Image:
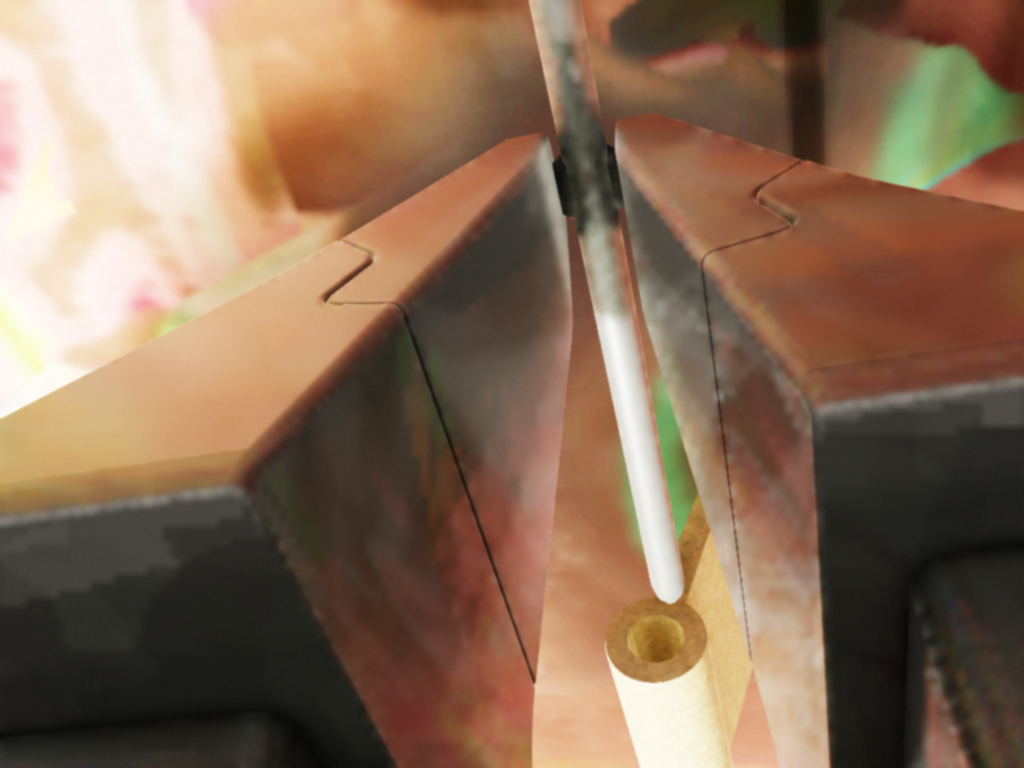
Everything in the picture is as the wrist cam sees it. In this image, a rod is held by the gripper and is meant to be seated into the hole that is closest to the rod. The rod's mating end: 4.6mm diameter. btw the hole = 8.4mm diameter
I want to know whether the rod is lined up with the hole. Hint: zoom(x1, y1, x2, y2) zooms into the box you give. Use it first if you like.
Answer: zoom(520, 450, 810, 740)
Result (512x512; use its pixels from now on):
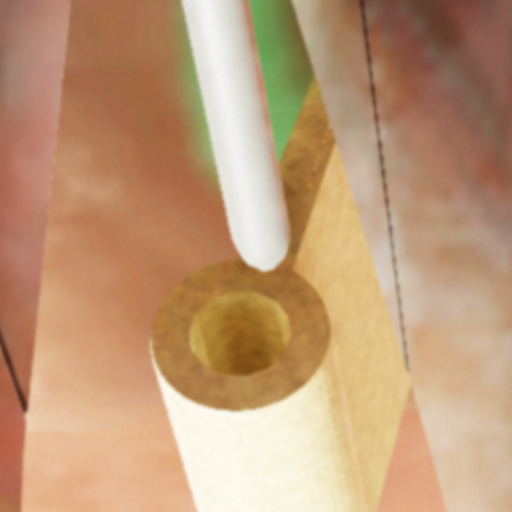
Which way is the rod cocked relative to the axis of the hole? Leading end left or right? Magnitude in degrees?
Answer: left, 1 deg
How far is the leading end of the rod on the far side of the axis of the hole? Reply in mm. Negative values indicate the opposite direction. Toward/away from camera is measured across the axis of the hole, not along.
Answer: -2.2
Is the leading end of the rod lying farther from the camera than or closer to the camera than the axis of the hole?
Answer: closer
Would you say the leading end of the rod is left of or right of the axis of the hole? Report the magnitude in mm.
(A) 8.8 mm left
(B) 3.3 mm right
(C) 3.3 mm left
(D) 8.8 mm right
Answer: B
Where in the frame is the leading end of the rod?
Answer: (266, 262)
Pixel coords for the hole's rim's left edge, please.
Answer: (190, 343)
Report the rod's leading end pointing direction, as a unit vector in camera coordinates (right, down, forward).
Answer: [0.21, 0.74, 0.64]
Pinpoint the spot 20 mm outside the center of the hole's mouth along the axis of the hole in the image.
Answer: (202, 181)
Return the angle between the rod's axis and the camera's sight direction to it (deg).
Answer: 38 deg
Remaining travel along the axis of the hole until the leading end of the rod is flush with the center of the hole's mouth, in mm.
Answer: 11.3 mm
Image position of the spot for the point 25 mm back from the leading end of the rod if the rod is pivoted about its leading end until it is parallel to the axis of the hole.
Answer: (219, 47)
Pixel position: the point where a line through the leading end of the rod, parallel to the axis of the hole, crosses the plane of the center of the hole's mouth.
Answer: (284, 346)
